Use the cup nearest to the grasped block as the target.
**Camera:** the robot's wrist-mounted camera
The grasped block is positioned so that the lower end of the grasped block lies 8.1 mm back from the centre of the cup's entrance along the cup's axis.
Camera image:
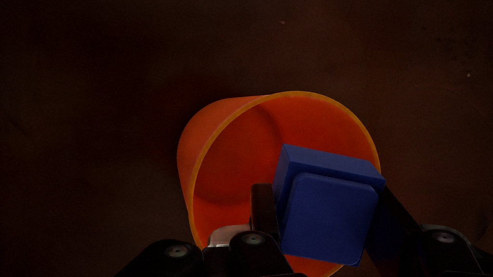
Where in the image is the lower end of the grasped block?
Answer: (314, 193)

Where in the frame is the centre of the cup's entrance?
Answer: (290, 195)

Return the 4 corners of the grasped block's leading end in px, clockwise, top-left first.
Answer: (282, 142), (369, 160), (344, 240), (261, 225)

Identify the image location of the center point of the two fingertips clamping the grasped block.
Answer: (316, 207)

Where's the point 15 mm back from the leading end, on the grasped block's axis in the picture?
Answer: (323, 210)

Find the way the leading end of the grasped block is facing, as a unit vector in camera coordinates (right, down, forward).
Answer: [-0.05, -0.28, 0.96]

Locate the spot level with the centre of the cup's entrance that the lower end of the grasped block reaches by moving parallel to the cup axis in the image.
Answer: (305, 187)

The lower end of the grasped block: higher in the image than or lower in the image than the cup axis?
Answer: Higher

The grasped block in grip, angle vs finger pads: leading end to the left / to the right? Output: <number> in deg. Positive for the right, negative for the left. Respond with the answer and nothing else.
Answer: -1

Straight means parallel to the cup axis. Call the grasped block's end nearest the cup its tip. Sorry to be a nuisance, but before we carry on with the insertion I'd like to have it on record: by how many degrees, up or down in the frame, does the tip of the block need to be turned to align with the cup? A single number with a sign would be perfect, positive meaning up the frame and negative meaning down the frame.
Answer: -6°

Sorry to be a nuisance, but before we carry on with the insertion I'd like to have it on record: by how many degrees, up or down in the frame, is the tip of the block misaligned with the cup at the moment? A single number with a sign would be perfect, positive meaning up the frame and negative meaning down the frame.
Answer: +6°

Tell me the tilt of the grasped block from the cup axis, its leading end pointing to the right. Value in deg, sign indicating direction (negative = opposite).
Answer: 15

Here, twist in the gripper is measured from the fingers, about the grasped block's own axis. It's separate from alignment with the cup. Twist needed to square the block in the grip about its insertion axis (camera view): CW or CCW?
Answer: CCW
